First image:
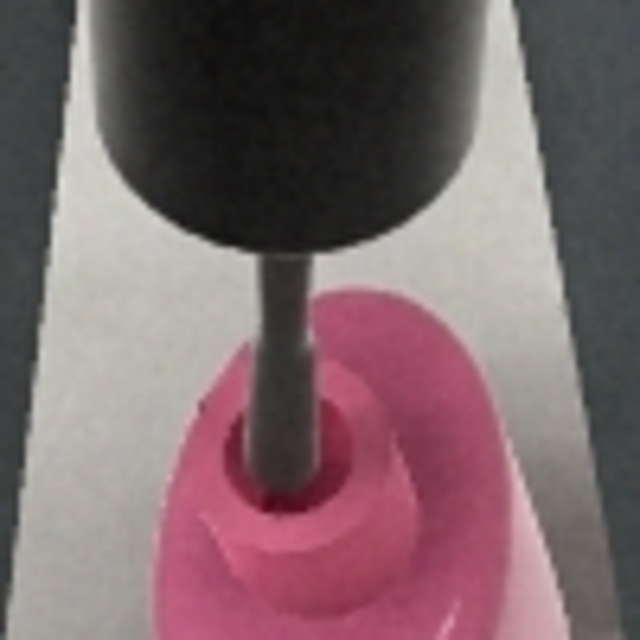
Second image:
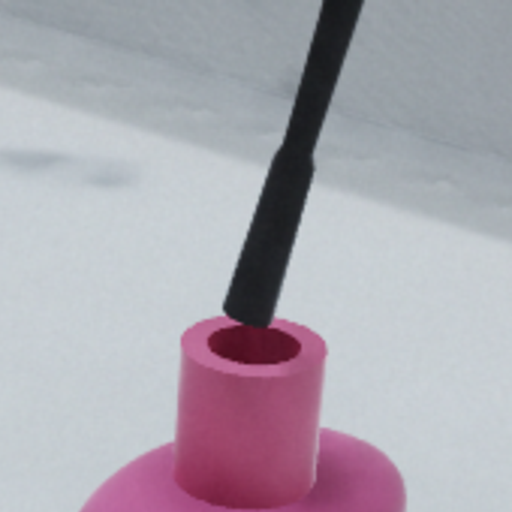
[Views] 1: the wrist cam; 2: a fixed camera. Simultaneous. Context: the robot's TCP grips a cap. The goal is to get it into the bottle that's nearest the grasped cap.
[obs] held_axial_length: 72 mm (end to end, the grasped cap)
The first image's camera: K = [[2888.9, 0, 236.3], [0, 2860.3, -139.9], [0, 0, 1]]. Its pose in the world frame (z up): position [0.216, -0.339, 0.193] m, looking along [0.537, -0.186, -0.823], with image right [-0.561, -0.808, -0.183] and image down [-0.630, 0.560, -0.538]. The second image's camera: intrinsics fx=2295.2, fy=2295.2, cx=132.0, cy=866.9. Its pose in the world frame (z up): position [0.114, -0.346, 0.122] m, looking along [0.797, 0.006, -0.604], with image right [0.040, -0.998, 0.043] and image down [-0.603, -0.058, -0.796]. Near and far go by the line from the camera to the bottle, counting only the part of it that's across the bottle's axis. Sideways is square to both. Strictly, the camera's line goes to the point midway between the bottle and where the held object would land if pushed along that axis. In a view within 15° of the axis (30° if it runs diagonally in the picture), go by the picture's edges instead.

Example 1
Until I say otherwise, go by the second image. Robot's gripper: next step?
Tilt the cap's upper end 12 degrees left, pivoting on its bottom. Move the cap 1.4 mm to the far side. Then slide it straight in.
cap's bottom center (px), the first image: (282, 458)
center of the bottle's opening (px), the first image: (288, 452)
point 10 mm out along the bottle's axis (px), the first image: (255, 380)
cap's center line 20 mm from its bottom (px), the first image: (284, 258)
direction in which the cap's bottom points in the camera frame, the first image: [0.01, 0.63, 0.77]
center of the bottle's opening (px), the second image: (254, 344)
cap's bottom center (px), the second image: (247, 314)
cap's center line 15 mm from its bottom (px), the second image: (306, 121)
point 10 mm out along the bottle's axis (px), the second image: (264, 216)
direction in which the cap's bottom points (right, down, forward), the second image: [-0.25, 0.76, 0.60]
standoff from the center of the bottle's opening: 3.0 mm
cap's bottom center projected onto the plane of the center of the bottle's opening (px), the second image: (244, 351)
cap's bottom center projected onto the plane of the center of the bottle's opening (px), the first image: (291, 478)
